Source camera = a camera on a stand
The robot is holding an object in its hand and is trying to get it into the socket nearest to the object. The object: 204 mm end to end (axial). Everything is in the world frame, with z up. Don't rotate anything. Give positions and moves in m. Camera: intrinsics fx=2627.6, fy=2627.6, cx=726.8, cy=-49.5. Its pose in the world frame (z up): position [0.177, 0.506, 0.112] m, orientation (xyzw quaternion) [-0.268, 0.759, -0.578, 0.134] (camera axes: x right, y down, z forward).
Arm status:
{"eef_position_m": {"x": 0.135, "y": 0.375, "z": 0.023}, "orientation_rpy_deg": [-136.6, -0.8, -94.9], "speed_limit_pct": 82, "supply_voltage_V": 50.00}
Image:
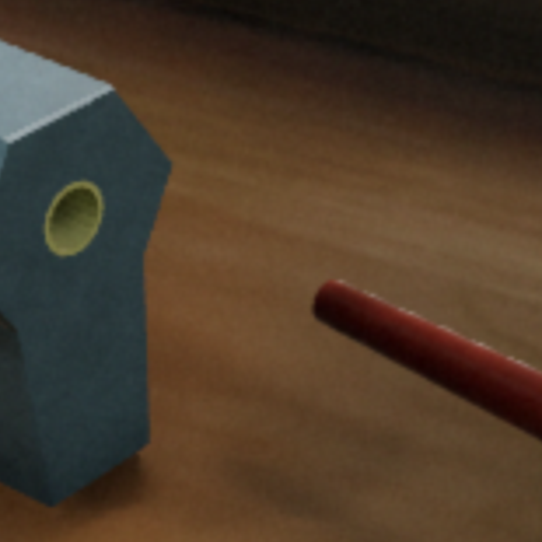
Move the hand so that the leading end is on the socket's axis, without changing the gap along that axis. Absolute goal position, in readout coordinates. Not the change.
{"x": 0.135, "y": 0.382, "z": 0.025}
